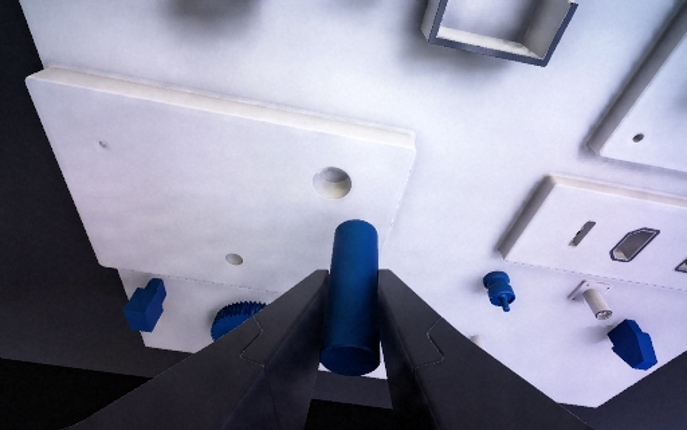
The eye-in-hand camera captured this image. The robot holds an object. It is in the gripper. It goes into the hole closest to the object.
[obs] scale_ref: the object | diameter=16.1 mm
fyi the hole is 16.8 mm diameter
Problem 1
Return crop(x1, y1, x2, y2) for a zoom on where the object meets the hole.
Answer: crop(170, 110, 470, 410)
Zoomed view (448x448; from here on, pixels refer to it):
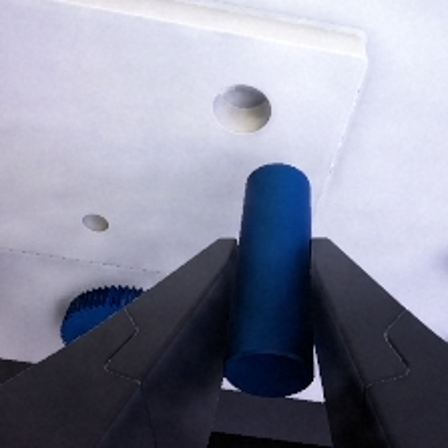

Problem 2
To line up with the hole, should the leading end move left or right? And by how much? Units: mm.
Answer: left, 11.4 mm

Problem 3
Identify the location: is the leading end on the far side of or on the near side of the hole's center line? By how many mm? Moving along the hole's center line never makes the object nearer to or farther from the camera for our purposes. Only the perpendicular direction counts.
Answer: far side, 2.1 mm

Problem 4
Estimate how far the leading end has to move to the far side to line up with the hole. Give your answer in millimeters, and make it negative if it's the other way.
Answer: -2.1

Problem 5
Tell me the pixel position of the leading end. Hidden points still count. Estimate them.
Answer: [278, 186]

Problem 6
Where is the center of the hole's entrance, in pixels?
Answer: [241, 110]

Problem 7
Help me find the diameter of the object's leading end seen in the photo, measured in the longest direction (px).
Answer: 65 px

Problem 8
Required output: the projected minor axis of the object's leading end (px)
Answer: 48 px

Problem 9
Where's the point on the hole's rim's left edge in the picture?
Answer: [212, 108]

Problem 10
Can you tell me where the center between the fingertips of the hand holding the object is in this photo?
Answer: [280, 250]

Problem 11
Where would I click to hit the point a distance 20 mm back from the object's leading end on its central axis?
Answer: [275, 248]

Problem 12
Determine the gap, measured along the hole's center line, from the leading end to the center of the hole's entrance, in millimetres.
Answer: 28.9 mm

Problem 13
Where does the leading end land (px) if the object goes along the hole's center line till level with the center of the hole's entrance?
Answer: [280, 119]

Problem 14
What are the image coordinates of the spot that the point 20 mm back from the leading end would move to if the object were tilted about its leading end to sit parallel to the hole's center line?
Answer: [276, 248]
